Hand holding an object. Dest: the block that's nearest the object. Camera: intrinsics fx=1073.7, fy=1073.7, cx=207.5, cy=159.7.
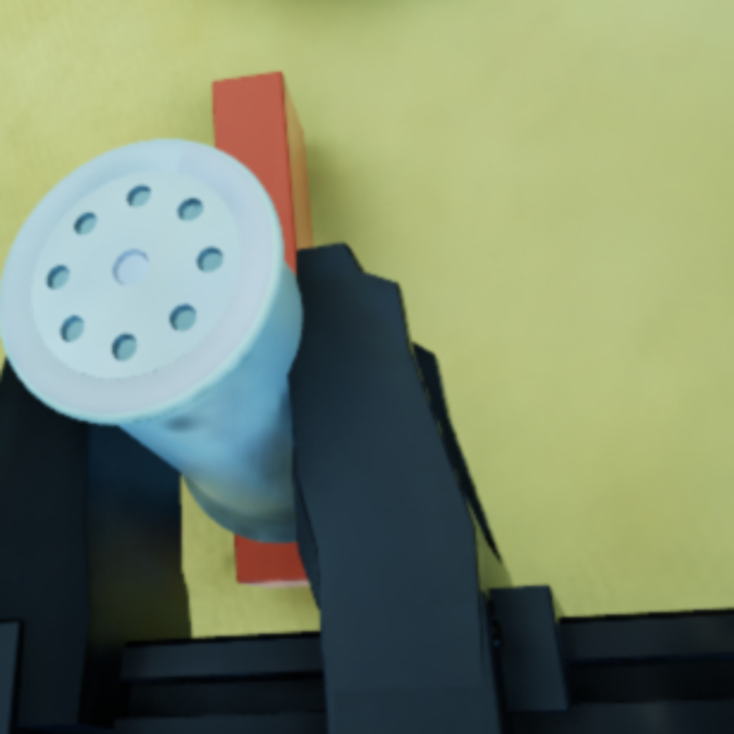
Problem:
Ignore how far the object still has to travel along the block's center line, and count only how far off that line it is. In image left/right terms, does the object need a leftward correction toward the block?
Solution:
Yes
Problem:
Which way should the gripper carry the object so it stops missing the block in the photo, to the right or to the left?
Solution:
It should carry it to the left.
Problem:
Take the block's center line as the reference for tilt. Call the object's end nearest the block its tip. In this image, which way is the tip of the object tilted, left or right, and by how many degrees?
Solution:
Right, 7 degrees
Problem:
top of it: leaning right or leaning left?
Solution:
left
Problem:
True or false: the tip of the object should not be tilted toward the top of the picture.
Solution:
False
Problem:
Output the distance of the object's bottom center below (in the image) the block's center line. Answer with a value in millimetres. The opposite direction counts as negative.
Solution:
25.5
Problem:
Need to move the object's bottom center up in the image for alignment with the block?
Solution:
yes
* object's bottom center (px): (284, 427)
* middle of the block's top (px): (260, 303)
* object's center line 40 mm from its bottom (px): (169, 307)
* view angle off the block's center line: 19°
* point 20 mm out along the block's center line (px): (236, 268)
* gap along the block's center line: 30.5 mm
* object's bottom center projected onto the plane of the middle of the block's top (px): (316, 458)
